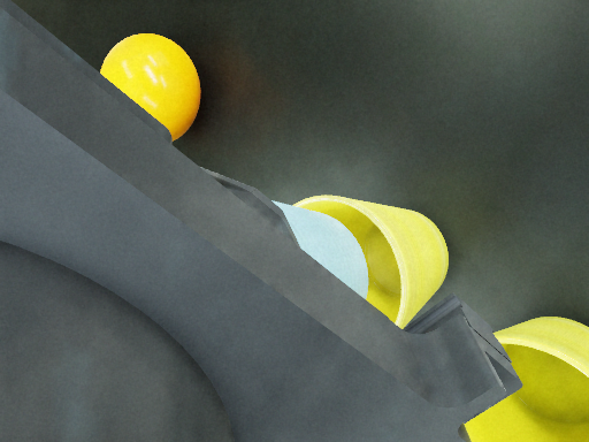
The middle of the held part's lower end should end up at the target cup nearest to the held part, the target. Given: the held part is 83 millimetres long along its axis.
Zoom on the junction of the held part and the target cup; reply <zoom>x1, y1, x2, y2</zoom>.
<zoom>170, 50, 510, 390</zoom>
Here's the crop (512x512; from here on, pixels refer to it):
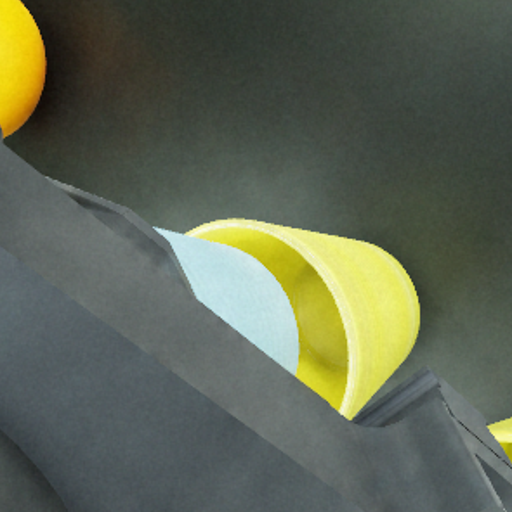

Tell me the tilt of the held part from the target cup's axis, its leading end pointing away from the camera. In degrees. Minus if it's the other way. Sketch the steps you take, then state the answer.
If it were straight, the held part would be seen about 36° from end-on
It's seen about 31° from end-on
Its tail end leans 36 - 31 = 5° towards the camera, so its leading end points away from the camera
So: 5

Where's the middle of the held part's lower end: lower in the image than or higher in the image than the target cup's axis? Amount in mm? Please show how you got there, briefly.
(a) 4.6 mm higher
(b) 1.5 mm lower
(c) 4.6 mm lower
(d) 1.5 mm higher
Leading end at [212, 339], target cup at [236, 347]
Gap along the axis ≈ 15.1 mm
Pushed straight in, it lands at [240, 330]
Its miss has a component of 15.2 px up in the image
Scale that way ≈ 3.33 px/mm
Offset = 15.2 / 3.33 = 4.6 mm
So: a

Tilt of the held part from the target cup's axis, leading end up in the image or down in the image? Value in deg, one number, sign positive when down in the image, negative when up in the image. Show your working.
Leading end at [212, 339]
10 mm back along its center line: [194, 343]
If it were straight, that would be at [191, 345]
The difference has a component of 0.4 px up in the image
At about 3.66 px/mm, that's 0.4 / 3.66 = 0.1 mm
Its tail end leans asin(0.1 / 10) = 1° that way, so its leading end points down in the image
So: 1

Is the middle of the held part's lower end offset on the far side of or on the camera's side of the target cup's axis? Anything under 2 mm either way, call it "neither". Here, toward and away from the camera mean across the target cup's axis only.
Camera's side

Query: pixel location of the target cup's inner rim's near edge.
[341, 315]
